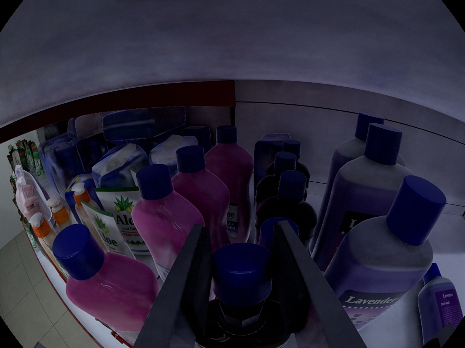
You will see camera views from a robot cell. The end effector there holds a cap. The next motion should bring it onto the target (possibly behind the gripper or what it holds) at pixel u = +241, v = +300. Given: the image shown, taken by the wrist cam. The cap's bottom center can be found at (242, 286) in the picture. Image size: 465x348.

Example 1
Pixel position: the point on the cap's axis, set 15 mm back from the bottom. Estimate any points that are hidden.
(241, 262)

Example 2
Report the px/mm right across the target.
2.0

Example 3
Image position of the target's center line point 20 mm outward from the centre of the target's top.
(242, 281)

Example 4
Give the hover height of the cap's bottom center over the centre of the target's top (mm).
7.6 mm

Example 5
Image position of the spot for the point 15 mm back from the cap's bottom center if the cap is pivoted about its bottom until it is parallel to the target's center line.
(242, 270)

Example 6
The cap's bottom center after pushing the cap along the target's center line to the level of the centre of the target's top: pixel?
(242, 293)

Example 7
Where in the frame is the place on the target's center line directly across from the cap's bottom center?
(241, 294)

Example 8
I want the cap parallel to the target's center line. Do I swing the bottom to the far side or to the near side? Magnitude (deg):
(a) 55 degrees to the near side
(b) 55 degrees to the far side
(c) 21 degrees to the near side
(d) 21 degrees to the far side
d

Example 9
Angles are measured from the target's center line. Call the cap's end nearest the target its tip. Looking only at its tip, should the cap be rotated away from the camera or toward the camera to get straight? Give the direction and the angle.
Away from the camera, 21°

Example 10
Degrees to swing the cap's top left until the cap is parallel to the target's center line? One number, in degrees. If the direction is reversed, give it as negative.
-2

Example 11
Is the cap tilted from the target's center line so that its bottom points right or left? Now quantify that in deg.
right, 2 degrees

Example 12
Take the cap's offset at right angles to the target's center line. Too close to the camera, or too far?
Too far.

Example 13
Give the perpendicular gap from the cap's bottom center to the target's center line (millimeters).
4.2 mm
